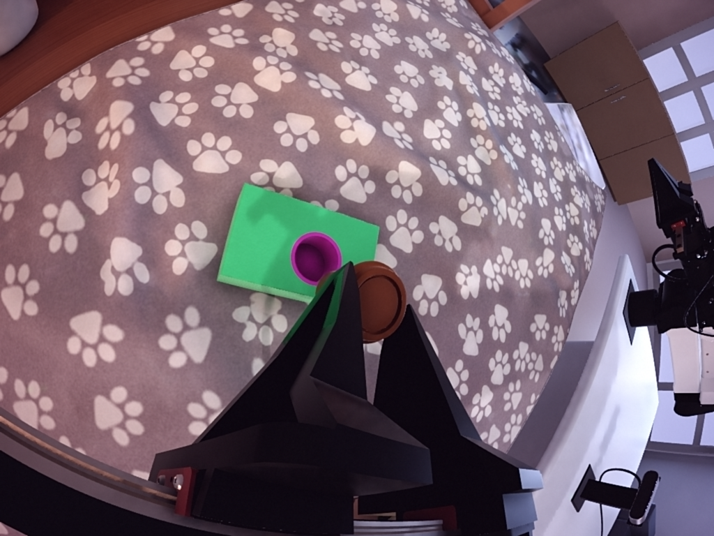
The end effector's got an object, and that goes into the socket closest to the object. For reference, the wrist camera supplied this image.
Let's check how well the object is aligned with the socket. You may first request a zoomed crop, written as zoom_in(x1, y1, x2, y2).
zoom_in(170, 170, 400, 400)
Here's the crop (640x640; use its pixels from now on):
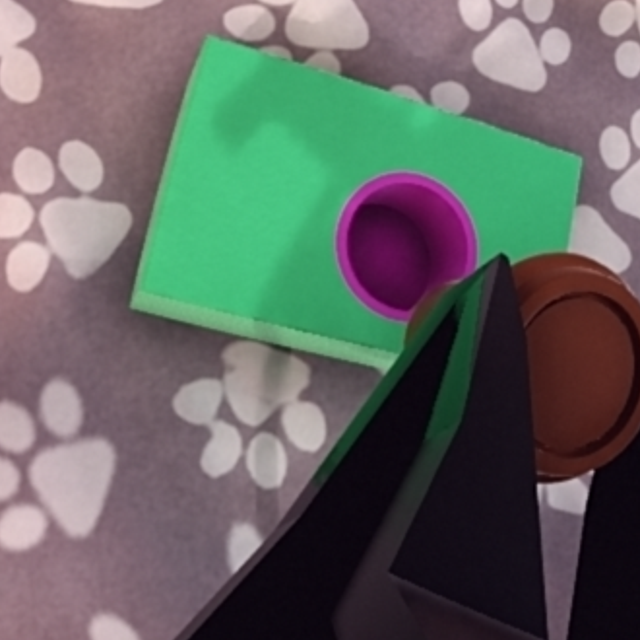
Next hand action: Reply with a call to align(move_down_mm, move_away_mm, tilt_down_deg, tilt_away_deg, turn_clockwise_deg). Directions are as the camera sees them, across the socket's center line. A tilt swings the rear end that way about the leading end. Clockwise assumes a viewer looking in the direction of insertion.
align(-18.2, 9.5, -13, -2, 0)
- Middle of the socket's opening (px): [408, 246]
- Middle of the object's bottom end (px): [457, 343]
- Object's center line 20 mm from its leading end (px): [528, 362]
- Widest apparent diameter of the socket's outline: 130 px
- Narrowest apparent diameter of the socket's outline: 119 px
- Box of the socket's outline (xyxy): [346, 182, 467, 311]
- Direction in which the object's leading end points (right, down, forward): [-0.54, -0.06, 0.84]
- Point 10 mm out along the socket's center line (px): [428, 237]
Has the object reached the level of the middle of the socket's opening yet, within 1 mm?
No
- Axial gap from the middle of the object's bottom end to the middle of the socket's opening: 30 mm
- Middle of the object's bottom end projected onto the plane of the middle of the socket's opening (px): [393, 354]
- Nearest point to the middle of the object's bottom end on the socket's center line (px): [474, 215]
